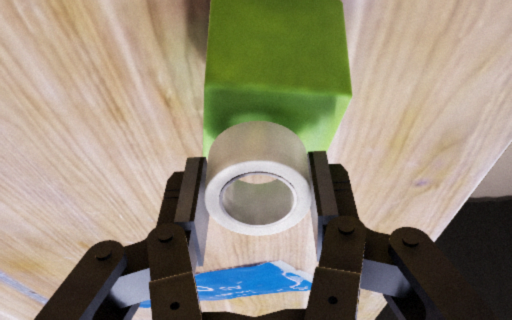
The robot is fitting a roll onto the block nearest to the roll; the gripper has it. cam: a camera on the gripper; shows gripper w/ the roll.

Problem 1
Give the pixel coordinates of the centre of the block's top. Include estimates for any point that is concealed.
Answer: [270, 131]
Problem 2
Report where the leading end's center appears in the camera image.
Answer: [257, 159]
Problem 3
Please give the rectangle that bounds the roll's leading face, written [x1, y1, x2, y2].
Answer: [208, 119, 306, 194]
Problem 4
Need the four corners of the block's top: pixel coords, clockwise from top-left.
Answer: [203, 85], [354, 97], [321, 166], [202, 159]
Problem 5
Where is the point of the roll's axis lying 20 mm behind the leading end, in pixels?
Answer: [258, 195]
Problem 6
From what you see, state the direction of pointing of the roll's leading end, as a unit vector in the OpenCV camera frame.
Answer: [-0.01, -0.66, 0.75]
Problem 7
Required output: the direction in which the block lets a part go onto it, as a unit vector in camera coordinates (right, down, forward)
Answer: [0.01, -0.87, 0.49]
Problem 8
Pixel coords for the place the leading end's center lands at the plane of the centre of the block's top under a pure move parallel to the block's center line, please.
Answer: [257, 135]
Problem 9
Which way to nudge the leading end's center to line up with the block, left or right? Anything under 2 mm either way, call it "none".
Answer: right
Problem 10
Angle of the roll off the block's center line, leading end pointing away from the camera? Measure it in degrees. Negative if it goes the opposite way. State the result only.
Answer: 20
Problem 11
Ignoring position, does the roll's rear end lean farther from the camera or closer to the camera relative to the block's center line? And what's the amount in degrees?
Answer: closer, 20°
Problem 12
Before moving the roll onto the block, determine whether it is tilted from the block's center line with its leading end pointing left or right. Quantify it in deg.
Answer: left, 1°
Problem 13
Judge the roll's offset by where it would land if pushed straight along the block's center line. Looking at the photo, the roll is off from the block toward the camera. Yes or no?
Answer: No
